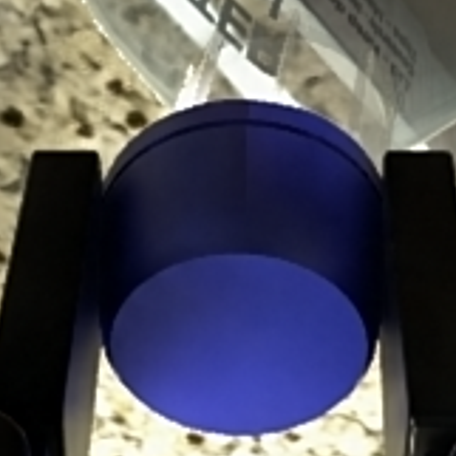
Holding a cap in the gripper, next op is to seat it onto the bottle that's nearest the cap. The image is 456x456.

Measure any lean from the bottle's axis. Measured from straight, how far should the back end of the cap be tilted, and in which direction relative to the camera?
2°, away from the camera

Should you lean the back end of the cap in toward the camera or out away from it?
away

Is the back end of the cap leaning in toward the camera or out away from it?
toward

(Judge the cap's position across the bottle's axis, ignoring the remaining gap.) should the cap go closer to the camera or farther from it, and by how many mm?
closer to the camera, 0.6 mm

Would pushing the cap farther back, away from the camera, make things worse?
Yes

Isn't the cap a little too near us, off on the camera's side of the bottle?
No

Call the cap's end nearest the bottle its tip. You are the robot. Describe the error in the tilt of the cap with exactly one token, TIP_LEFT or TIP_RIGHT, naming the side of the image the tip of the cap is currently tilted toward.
TIP_LEFT

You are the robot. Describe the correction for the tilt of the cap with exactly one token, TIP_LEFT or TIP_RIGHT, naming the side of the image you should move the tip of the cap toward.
TIP_RIGHT

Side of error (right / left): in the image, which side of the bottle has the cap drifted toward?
Left

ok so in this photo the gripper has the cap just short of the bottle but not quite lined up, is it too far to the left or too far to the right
too far to the left

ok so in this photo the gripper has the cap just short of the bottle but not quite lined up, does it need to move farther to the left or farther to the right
farther to the right
